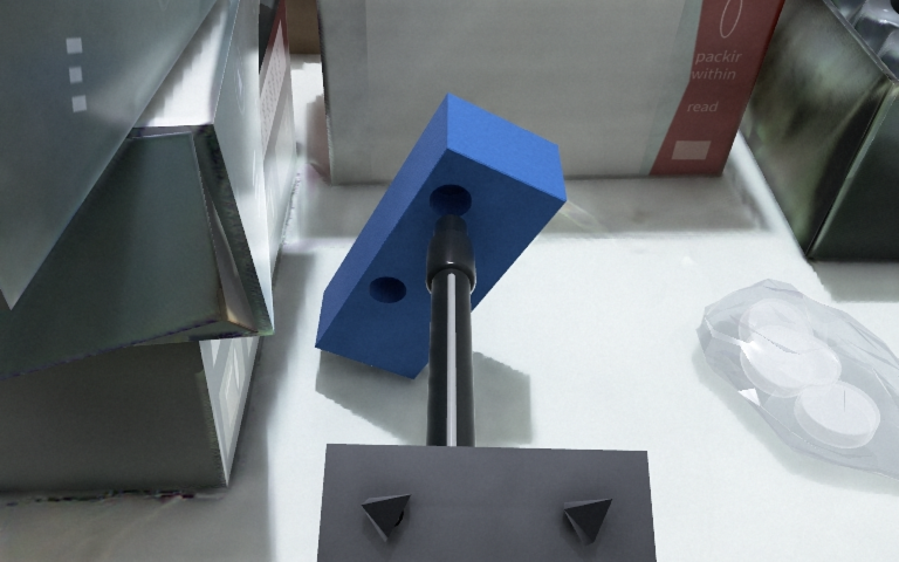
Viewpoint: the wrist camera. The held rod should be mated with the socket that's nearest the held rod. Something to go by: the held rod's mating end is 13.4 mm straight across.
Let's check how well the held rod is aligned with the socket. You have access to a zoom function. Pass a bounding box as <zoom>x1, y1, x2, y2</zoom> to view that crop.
<zoom>380, 160, 550, 330</zoom>
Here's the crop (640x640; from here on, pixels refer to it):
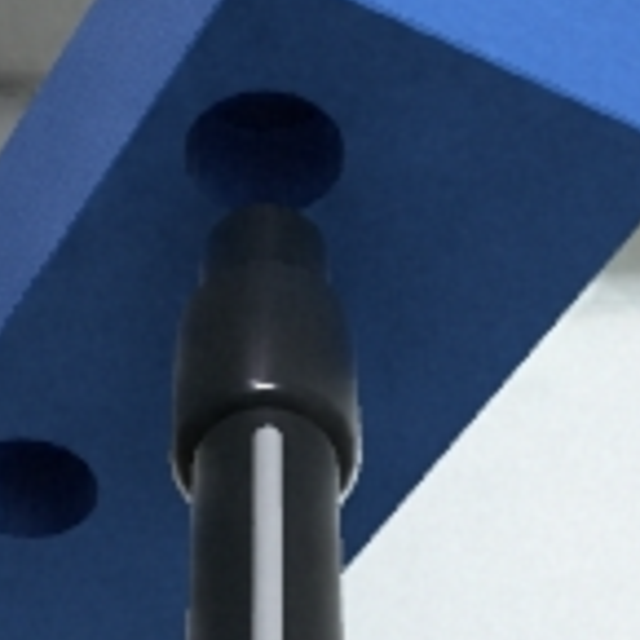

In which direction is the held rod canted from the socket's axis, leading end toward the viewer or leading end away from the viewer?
away

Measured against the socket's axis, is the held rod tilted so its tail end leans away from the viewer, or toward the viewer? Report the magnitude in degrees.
toward, 12°

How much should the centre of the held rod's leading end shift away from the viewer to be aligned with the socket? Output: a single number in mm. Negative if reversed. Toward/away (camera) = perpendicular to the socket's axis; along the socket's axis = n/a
-6.4

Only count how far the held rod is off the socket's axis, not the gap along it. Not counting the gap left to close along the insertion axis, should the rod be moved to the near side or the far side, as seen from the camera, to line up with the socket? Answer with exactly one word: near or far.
near

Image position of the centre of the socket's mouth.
[264, 154]

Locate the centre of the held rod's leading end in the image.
[265, 253]

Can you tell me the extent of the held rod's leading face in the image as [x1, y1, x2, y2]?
[201, 197, 329, 308]

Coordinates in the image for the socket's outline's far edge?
[264, 216]

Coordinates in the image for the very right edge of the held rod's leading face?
[330, 253]

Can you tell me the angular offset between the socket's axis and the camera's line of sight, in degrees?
40°

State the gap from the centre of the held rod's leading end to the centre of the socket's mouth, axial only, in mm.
8.5 mm

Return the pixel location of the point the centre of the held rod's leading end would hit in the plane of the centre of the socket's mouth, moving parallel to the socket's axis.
[265, 200]

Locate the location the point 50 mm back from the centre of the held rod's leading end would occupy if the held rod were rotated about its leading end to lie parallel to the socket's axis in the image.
[265, 612]
